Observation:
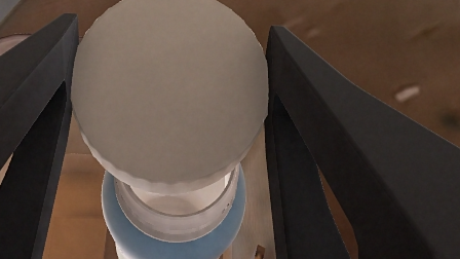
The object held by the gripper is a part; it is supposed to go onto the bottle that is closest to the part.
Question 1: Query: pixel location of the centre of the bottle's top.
(177, 156)

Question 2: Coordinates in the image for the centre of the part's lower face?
(168, 97)

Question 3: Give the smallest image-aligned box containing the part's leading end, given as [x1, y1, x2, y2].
[76, 12, 260, 194]

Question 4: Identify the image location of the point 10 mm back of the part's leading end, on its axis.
(170, 83)

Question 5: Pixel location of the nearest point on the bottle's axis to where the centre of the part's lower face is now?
(185, 89)

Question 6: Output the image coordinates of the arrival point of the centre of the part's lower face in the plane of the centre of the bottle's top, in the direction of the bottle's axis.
(164, 162)

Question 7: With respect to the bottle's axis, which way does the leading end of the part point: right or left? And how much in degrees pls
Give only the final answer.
0°

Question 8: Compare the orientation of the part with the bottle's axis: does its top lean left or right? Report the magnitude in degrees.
0°

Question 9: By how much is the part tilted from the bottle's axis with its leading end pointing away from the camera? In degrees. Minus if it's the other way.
6

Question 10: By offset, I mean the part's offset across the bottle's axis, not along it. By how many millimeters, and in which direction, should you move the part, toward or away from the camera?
2 mm away from the camera

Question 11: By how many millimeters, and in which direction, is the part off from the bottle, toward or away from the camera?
2 mm toward the camera

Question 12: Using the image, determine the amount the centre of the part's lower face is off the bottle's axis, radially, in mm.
4 mm
